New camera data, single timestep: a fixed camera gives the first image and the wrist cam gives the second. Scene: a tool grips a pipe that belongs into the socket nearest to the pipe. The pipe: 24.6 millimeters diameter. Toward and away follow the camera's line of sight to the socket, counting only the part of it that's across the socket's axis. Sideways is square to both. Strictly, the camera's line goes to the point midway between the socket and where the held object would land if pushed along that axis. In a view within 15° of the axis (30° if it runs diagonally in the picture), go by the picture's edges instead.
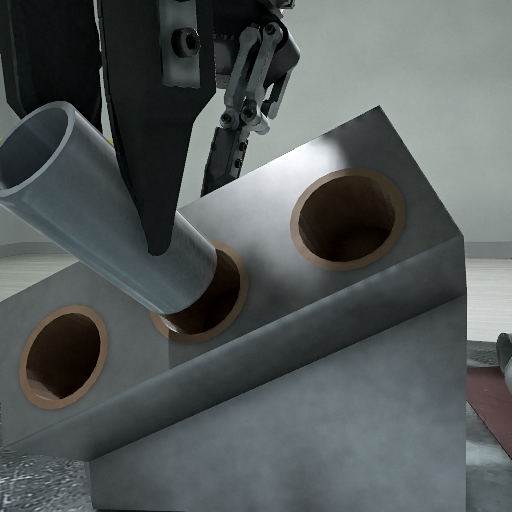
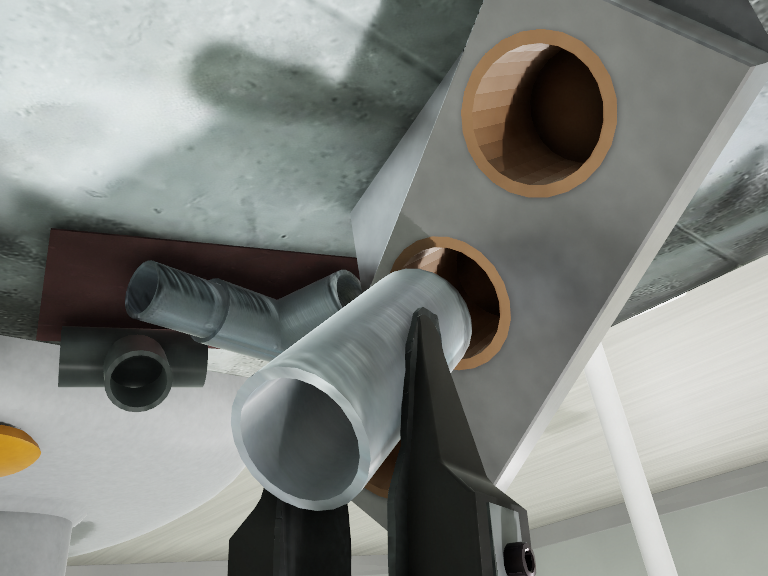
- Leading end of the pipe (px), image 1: (178, 273)
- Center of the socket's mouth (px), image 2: (445, 304)
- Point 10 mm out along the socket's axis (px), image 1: (181, 276)
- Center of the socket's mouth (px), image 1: (197, 289)
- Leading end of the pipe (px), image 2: (417, 322)
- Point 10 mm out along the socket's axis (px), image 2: (424, 318)
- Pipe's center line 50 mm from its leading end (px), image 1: (39, 157)
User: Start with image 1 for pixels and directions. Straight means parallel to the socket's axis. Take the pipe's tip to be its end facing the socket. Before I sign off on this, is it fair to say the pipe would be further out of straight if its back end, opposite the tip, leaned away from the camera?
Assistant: Yes
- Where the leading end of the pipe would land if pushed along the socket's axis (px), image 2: (444, 305)
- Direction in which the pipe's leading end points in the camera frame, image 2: [0.39, -0.30, 0.87]
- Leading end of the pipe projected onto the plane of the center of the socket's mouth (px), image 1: (198, 289)
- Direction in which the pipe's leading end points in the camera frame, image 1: [0.46, 0.50, 0.73]
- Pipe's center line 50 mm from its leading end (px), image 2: (307, 430)
